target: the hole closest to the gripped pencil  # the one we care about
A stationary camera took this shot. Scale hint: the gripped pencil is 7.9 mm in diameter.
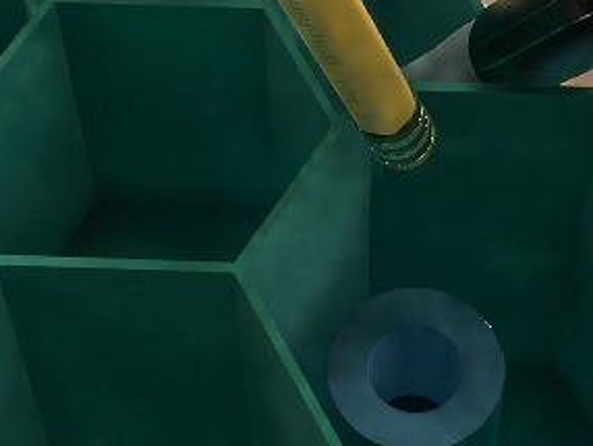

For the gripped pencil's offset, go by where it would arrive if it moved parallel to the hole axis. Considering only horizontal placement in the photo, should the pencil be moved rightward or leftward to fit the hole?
It should be moved rightward.
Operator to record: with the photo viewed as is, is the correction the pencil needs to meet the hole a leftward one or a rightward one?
Rightward
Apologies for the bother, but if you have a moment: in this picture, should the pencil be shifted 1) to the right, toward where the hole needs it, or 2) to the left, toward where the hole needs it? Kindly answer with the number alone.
1
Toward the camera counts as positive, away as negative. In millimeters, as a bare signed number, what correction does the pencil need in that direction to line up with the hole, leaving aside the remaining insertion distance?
6.5
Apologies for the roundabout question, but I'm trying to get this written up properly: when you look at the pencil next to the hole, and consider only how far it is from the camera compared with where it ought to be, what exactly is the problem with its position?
It's too far from the camera
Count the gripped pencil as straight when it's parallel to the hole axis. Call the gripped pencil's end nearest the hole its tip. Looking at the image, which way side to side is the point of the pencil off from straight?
Right
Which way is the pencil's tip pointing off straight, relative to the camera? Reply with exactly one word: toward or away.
away
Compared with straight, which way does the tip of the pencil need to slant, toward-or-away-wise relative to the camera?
Toward the camera
